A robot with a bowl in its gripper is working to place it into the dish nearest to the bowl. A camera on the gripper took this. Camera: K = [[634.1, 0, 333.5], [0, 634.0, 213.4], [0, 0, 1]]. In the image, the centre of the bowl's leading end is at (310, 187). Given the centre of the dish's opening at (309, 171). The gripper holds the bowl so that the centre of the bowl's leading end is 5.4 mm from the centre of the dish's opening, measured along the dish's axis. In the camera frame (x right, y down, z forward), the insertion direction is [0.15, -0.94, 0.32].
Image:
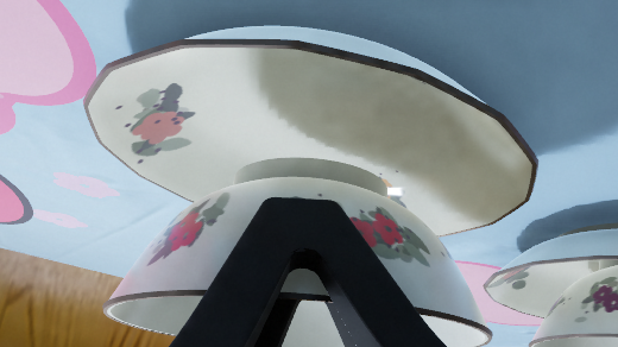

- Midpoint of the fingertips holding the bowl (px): (307, 213)
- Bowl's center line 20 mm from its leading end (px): (304, 262)
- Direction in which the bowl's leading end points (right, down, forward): [0.06, -0.95, 0.31]
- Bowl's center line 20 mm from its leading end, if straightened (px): (298, 261)
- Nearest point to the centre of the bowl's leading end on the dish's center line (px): (306, 190)
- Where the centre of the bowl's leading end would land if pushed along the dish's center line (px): (314, 169)
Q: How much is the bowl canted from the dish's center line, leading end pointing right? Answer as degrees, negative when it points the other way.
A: -5
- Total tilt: 5°
